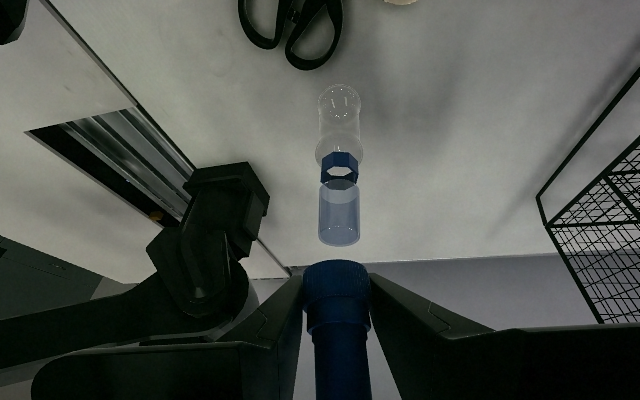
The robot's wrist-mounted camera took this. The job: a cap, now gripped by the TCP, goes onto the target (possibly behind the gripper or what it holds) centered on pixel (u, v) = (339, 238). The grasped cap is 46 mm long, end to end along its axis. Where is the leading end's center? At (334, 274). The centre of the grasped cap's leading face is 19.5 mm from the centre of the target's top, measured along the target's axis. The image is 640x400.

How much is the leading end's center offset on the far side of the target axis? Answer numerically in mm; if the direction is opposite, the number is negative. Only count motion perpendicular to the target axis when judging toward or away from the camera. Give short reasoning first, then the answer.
Leading end at (334, 274), target at (339, 238)
Gap along the axis ≈ 19.5 mm
Pushed straight on, it lands at (335, 234)
Its miss has a component of 3.2 px towards the camera
Scale that way ≈ 1.02 px/mm
Offset = 3.2 / 1.02 = 3.1 mm
Answer: -3.1
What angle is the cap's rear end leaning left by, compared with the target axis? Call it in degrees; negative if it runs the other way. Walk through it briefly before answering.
Leading end at (334, 274)
30 mm back along its center line: (340, 356)
If it were straight, that would be at (334, 357)
The difference has a component of 6.8 px right
At about 2.87 px/mm, that's 6.8 / 2.87 = 2.4 mm
Its rear end leans asin(2.4 / 30) = 5° that way, so its leading end points left
Answer: -5
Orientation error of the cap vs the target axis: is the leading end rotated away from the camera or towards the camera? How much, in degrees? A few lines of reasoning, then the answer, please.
If it were straight, the cap would be seen about 70° from end-on
It's seen about 65° from end-on
Its rear end leans 70 - 65 = 5° towards the camera, so its leading end points away from the camera
Answer: 5 degrees away
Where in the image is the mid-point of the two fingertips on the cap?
(328, 285)
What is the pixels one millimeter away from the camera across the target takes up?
1.0
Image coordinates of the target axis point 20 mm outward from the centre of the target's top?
(339, 278)
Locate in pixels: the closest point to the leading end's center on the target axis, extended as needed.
(339, 277)
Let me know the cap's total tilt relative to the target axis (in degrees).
7
